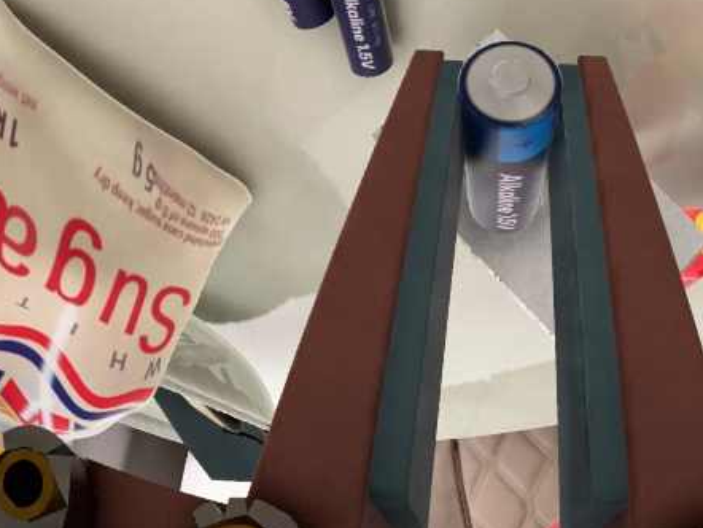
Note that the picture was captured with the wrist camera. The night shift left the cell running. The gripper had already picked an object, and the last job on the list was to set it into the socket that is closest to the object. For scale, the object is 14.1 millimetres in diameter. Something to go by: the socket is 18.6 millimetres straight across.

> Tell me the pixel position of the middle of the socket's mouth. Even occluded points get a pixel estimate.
(506, 180)

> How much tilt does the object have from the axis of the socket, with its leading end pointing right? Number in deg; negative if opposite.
-1

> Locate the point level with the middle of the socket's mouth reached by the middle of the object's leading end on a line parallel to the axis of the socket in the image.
(503, 204)

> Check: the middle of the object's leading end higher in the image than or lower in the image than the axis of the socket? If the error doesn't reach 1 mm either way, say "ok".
lower

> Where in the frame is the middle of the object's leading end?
(503, 202)

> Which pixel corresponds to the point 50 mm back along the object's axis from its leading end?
(510, 76)

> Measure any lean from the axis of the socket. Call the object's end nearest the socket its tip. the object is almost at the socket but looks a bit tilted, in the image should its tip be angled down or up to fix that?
its tip should be angled up.
